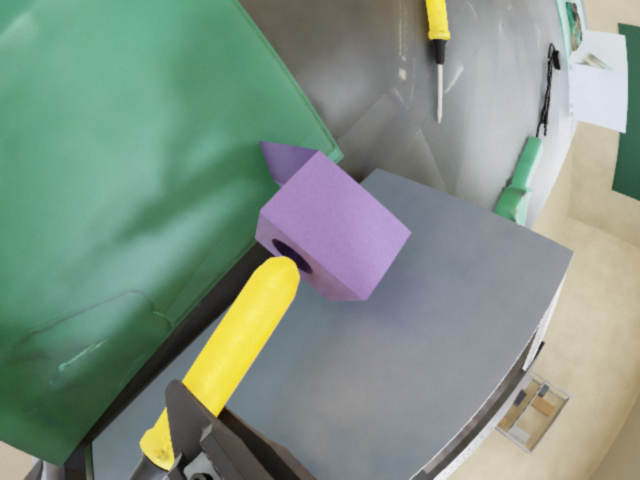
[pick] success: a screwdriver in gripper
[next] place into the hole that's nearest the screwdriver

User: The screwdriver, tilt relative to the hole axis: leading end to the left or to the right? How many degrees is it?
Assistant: Left, 5°
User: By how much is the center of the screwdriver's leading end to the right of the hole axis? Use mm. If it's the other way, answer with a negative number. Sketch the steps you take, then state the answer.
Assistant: Leading end at (289, 261), hole at (292, 256)
Gap along the axis ≈ 2.3 mm
Pushed straight in, it lands at (292, 257)
Its miss has a component of 1.2 px to the right
Scale that way ≈ 2.43 px/mm
Offset = 1.2 / 2.43 = 0.5 mm
Answer: 0.5
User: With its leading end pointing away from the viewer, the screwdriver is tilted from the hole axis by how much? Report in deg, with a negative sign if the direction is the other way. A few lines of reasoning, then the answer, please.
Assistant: Leading end at (289, 261)
50 mm back along its center line: (218, 365)
If it were straight, that would be at (211, 356)
The difference has a component of 4.1 px toward the viewer
At about 0.56 px/mm, that's 4.1 / 0.56 = 7.3 mm
Its rear end leans asin(7.3 / 50) = 8° that way, so its leading end points away from the viewer
Answer: 8
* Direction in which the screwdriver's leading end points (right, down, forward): [0.49, -0.74, 0.46]
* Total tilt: 10°
